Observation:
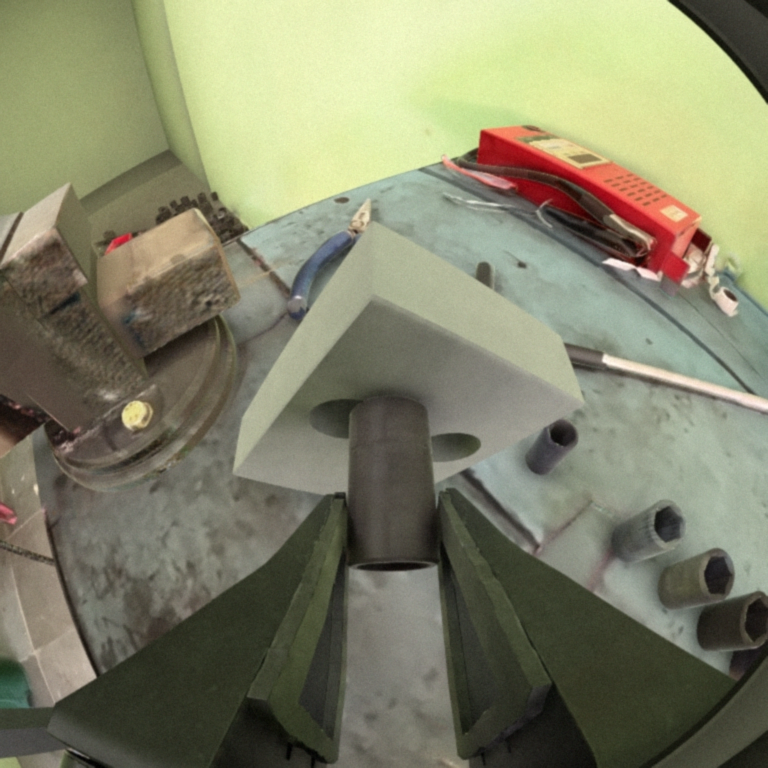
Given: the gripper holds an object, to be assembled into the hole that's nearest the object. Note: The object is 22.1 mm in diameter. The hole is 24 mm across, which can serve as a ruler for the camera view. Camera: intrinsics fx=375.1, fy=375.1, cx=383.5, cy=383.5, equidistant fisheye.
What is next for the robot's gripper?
Move the object 12 mm to the left and 6 mm further from the camera. Then slide it straight in.
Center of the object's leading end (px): [389, 414]
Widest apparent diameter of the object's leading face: 78 px
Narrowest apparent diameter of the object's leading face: 40 px
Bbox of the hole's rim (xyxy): [307, 399, 388, 438]
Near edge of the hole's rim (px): [346, 398]
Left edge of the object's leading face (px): [349, 414]
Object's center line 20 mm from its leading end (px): [391, 481]
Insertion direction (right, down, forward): [-0.02, -0.82, 0.57]
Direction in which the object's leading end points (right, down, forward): [-0.02, -0.82, 0.58]
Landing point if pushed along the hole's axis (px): [388, 410]
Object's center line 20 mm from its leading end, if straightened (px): [391, 481]
